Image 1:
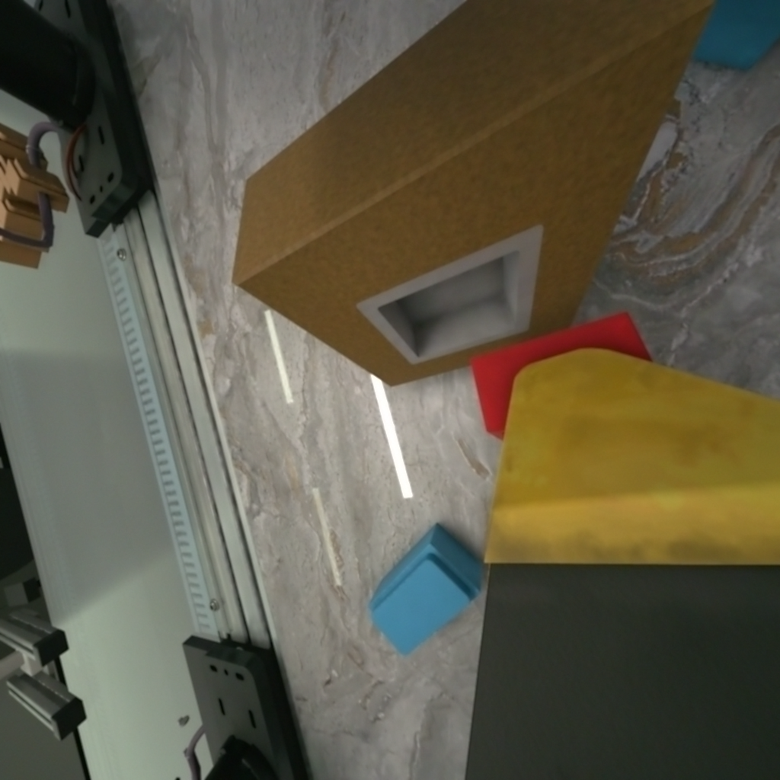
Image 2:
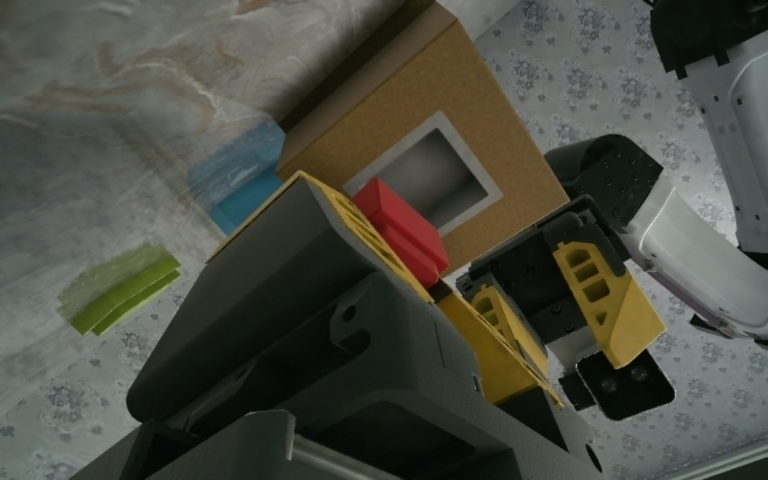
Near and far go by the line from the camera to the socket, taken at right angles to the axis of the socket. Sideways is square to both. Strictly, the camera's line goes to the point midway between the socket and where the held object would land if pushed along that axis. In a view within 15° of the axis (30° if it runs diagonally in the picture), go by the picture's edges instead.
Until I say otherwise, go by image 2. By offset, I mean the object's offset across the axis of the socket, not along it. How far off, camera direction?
2.2 mm too far from the camera.
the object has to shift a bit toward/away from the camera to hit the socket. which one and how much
toward, 2.2 mm
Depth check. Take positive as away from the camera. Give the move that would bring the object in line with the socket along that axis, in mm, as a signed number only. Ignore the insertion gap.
-2.2
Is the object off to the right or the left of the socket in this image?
The left
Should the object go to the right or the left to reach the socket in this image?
The right
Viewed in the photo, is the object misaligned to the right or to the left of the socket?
Left
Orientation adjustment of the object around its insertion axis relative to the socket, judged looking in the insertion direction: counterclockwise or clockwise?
clockwise
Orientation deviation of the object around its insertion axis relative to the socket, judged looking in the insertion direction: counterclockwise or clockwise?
counterclockwise
